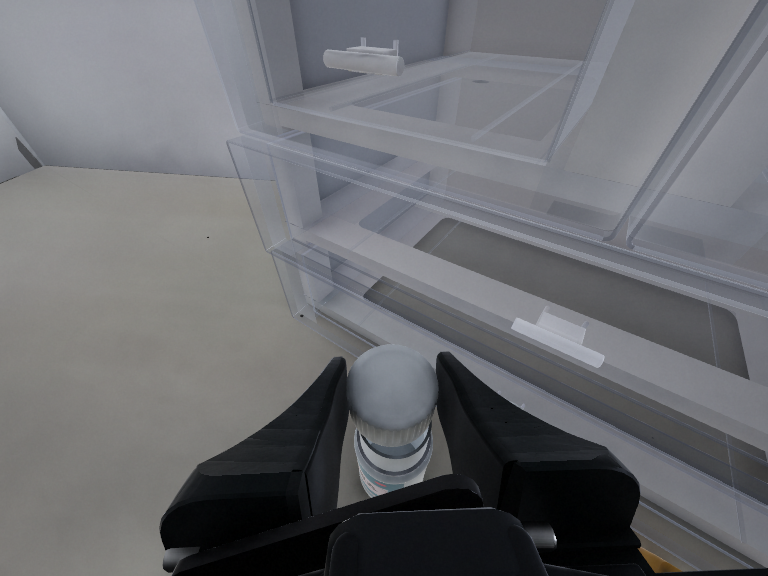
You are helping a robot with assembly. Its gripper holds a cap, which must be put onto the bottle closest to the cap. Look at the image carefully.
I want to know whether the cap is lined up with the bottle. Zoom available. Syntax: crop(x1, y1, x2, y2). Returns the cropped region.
crop(310, 310, 480, 480)
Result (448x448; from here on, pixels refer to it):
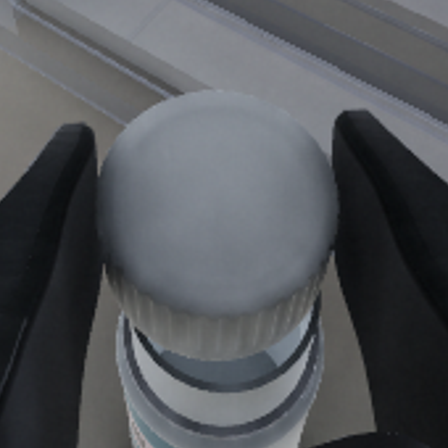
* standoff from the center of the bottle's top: 2 mm

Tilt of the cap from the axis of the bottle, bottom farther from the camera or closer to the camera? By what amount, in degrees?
1° farther
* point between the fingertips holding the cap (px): (214, 166)
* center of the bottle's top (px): (223, 286)
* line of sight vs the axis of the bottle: 23°
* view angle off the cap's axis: 24°
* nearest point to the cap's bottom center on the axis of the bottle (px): (224, 279)
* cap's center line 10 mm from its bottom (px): (215, 214)

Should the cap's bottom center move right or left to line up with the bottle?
right

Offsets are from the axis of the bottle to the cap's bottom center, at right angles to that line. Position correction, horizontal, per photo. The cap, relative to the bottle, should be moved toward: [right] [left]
Right
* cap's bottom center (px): (214, 243)

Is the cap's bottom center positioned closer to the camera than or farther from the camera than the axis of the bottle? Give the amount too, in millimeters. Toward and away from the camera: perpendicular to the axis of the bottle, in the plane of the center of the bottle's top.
6 mm farther

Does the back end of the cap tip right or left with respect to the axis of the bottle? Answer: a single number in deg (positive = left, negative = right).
0

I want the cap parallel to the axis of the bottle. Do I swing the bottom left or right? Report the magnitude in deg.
0°
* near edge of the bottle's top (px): (217, 393)
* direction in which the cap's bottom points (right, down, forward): [0.00, 0.71, 0.70]
